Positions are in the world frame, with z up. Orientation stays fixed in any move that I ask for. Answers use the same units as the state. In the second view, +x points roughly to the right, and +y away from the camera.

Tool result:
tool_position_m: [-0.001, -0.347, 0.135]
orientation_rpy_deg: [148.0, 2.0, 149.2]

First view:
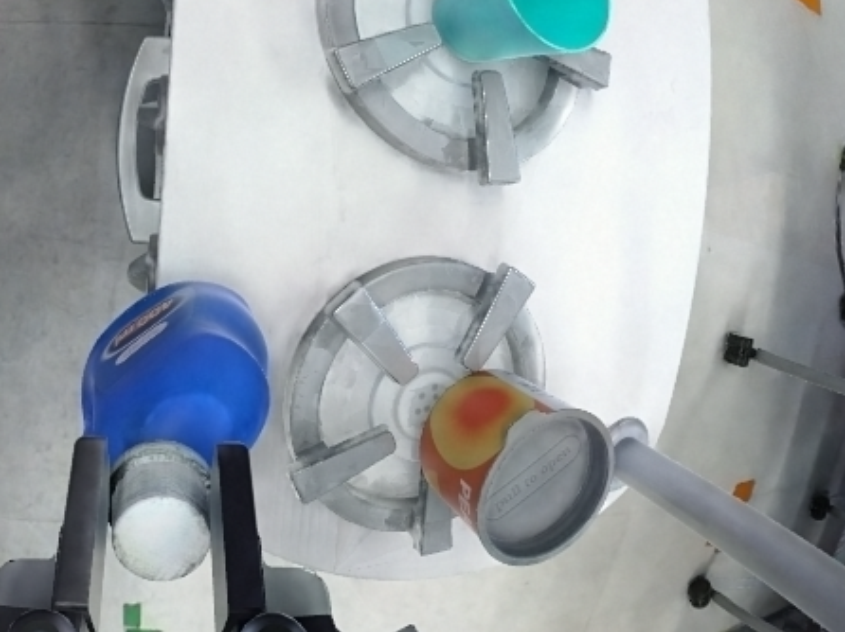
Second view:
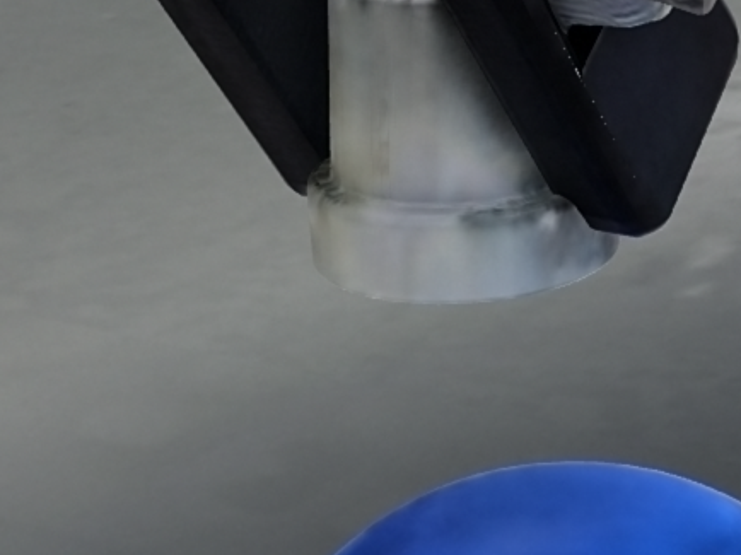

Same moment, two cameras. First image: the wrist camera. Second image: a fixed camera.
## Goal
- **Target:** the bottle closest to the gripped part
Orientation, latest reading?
[148.0, 2.0, 149.2]
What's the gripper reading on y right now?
-0.347
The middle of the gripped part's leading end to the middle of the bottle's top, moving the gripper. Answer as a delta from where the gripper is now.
[0.004, -0.003, -0.020]
